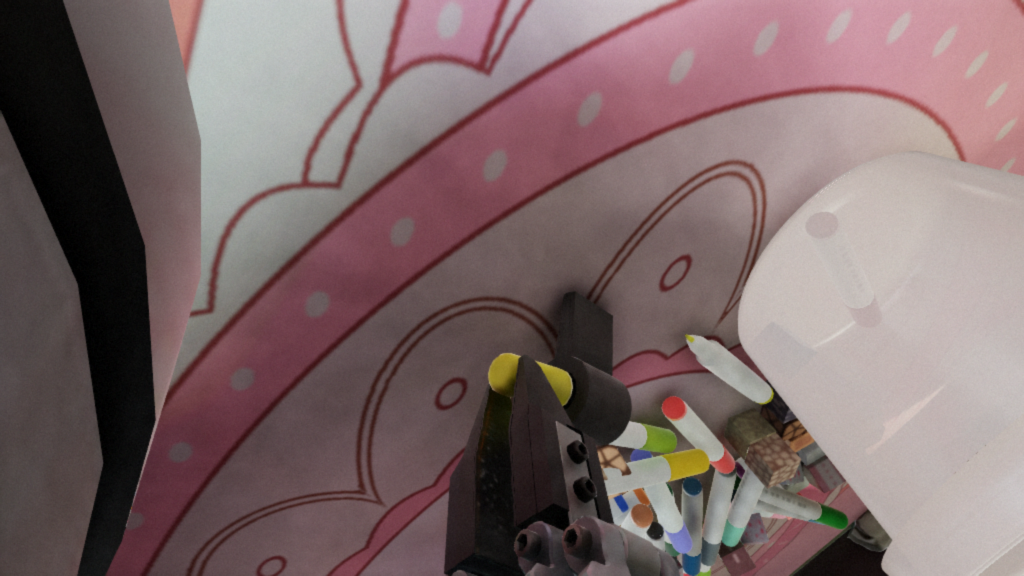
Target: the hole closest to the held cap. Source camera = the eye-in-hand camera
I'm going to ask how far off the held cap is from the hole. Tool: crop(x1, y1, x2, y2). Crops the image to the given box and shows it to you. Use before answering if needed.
crop(480, 310, 640, 470)
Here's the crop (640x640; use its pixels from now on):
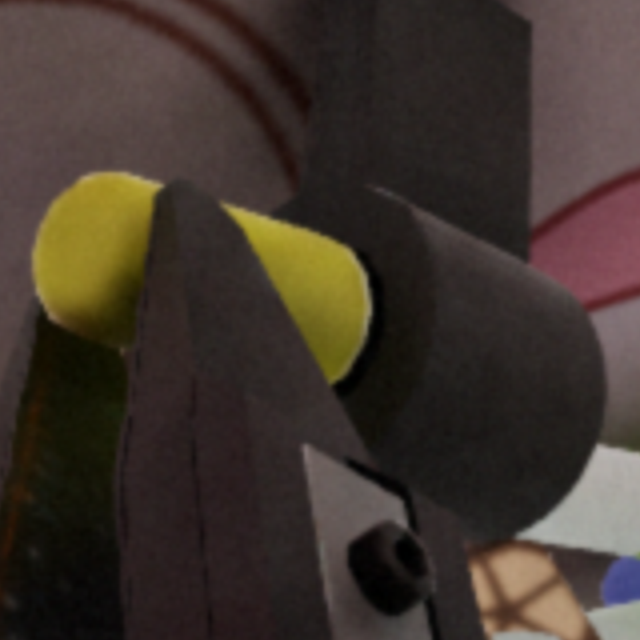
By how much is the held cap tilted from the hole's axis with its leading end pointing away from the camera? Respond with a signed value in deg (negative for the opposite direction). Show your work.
If it were straight, the held cap would be seen about 43° from end-on
It's seen about 42° from end-on
Its back end leans 43 - 42 = 1° nearer to the camera, so its leading end points further from the camera
Answer: 1
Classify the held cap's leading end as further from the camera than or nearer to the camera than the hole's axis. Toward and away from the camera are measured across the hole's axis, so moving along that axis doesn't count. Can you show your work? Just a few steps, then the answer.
Leading end at (309, 314), hole at (315, 325)
Gap along the axis ≈ 5.9 mm
Pushed straight in, it lands at (350, 332)
Its miss has a component of 35.3 px nearer to the camera
Scale that way ≈ 8.03 px/mm
Offset = 35.3 / 8.03 = 4.4 mm
Answer: Nearer
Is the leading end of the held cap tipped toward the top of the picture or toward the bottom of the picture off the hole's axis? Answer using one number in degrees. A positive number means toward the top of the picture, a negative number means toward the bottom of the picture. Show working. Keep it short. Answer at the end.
Leading end at (309, 314)
20 mm back along its center line: (154, 269)
If it were straight, that would be at (157, 248)
The difference has a component of 20.8 px toward the bottom of the picture
At about 12.08 px/mm, that's 20.8 / 12.08 = 1.7 mm
Its back end leans asin(1.7 / 20) = 5° that way, so its leading end points toward the top of the picture
Answer: 5
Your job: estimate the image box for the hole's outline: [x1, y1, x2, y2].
[248, 240, 386, 413]
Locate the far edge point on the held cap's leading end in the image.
(255, 291)
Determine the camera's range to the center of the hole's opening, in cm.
18.4 cm
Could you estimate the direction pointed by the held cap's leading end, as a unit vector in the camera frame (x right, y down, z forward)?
[0.71, 0.32, 0.63]
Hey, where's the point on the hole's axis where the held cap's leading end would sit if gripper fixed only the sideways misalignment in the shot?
(274, 307)
